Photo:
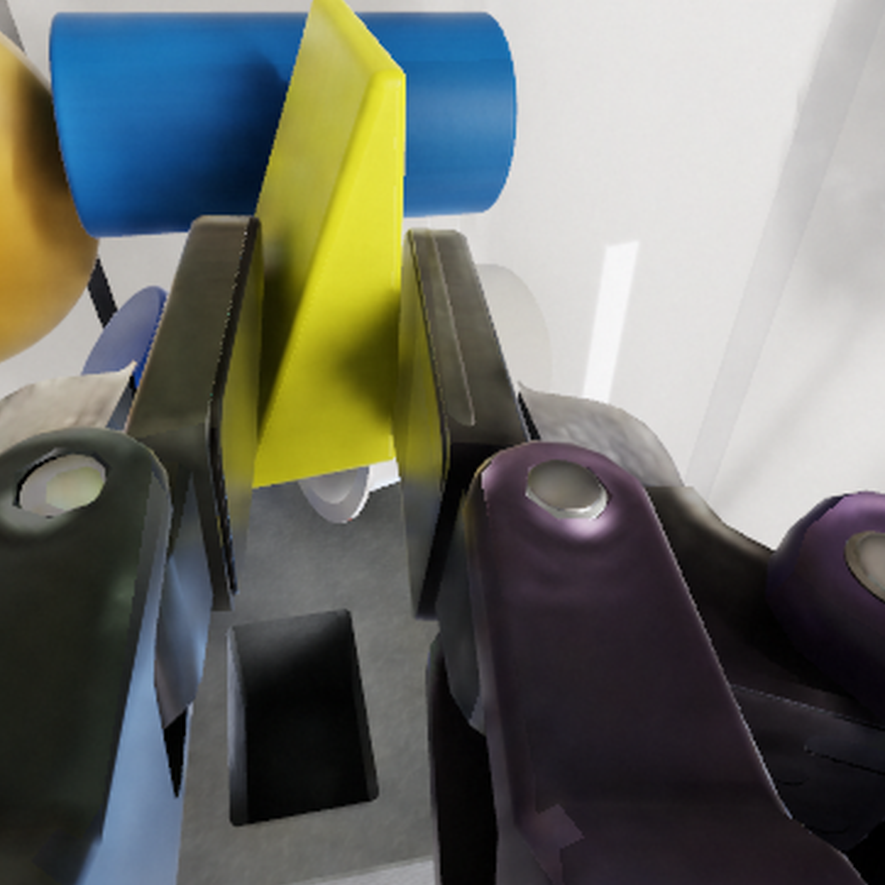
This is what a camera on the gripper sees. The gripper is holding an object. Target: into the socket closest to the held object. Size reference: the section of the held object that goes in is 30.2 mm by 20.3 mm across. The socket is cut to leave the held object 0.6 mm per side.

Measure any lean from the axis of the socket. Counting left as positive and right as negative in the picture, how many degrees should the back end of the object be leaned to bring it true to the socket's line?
-1.7°
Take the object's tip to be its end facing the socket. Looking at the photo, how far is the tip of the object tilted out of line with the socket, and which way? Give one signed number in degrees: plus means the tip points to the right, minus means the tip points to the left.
1.7°
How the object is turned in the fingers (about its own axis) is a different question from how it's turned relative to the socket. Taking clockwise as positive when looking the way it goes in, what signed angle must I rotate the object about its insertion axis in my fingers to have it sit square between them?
10.6°
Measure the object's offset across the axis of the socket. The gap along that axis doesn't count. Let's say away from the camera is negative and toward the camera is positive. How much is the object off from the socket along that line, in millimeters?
-18.3 mm
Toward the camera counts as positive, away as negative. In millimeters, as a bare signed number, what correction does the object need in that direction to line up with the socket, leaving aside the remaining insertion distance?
18.3
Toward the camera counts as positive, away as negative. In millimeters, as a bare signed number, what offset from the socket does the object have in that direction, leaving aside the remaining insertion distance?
-18.3
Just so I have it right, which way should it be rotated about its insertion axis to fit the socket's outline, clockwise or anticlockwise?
Clockwise
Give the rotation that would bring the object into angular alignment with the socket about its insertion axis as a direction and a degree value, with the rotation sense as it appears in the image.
clockwise 3.9 deg
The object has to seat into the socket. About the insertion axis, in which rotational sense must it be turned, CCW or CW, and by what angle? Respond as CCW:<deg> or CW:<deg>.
CW:3.9
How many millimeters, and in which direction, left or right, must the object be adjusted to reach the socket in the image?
5.0 mm, left
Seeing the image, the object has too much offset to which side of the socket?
The right
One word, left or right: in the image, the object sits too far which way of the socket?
right
